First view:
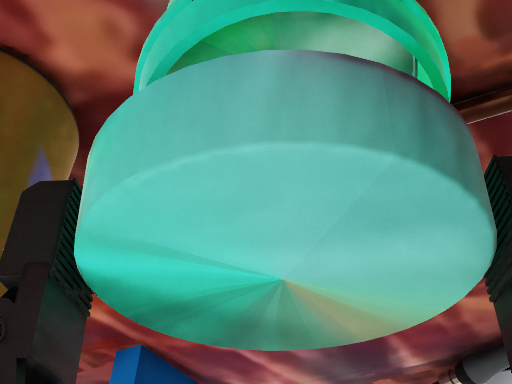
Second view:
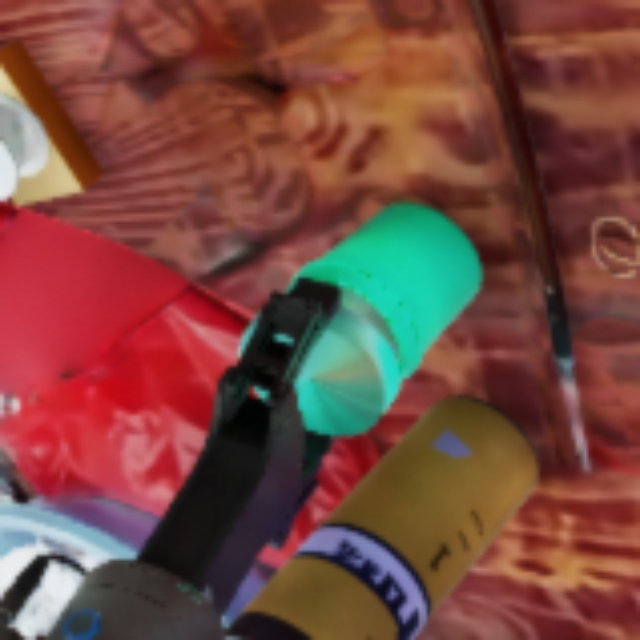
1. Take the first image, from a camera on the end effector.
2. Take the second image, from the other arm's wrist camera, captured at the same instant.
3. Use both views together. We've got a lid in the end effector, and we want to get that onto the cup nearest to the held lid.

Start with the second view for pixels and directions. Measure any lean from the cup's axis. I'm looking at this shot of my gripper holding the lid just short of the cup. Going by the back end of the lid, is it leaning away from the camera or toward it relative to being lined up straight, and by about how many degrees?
Toward the camera, 4°

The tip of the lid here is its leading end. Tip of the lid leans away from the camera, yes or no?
Yes

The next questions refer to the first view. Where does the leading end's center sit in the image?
[280, 200]

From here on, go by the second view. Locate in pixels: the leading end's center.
[325, 356]

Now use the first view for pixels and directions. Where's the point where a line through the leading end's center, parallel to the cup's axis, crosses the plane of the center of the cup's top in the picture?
[278, 147]

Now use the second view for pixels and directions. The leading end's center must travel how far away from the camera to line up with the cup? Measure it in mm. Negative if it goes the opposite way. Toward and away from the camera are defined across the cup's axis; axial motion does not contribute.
-2

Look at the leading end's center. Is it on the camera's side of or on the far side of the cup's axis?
Far side

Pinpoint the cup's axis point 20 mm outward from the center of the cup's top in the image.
[317, 359]

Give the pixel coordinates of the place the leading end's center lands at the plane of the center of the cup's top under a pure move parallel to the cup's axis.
[343, 339]

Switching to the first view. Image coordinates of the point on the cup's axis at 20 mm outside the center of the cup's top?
[296, 222]

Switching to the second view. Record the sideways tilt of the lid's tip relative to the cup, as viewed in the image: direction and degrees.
Left, 8°

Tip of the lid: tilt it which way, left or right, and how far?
8° to the right

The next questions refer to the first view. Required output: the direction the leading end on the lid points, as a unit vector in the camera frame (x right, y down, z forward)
[0.00, -0.80, 0.59]

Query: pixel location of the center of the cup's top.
[292, 145]

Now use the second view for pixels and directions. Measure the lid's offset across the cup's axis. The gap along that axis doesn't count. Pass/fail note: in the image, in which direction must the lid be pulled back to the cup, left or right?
Left

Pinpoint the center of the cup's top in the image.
[343, 334]

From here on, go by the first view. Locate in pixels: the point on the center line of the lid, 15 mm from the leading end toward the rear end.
[283, 277]
